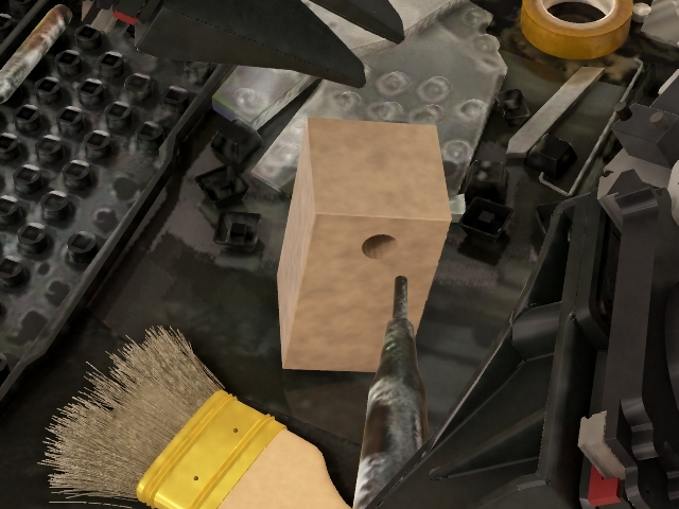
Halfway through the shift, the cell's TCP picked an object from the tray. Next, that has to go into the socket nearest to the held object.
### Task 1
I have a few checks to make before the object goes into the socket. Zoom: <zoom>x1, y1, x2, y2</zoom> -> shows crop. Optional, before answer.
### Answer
<zoom>280, 170, 480, 370</zoom>
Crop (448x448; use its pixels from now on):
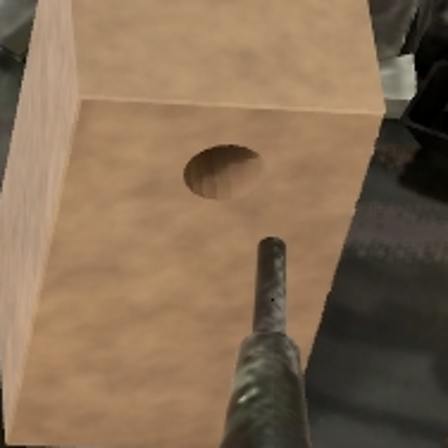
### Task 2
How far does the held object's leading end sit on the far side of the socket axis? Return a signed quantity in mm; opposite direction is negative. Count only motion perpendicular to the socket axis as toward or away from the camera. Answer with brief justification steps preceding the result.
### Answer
Leading end at (271, 247), socket at (225, 172)
Gap along the axis ≈ 14.6 mm
Pushed straight in, it lands at (262, 176)
Its miss has a component of 8.1 px away from the camera
Scale that way ≈ 4.28 px/mm
Offset = 8.1 / 4.28 = 1.9 mm
Answer: 1.9
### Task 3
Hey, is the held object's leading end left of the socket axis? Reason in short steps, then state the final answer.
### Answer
Leading end at (271, 247), socket at (225, 172)
Gap along the axis ≈ 14.6 mm
Pushed straight in, it lands at (262, 176)
Its miss has a component of 36.6 px right
Scale that way ≈ 6.51 px/mm
Offset = 36.6 / 6.51 = 5.6 mm
Answer: no
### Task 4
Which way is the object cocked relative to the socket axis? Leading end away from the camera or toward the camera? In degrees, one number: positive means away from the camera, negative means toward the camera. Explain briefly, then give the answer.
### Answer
Leading end at (271, 247)
30 mm back along its center line: (267, 386)
If it were straight, that would be at (292, 403)
The difference has a component of 17.2 px toward the camera
At about 4.2 px/mm, that's 17.2 / 4.2 = 4.1 mm
Its tail end leans asin(4.1 / 30) = 8° that way, so its leading end points away from the camera
Answer: 8
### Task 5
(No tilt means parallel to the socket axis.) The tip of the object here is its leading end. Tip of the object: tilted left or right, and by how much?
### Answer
Right by 6°
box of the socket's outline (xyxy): [183, 144, 266, 200]
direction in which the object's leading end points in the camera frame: [0.05, -0.66, 0.75]
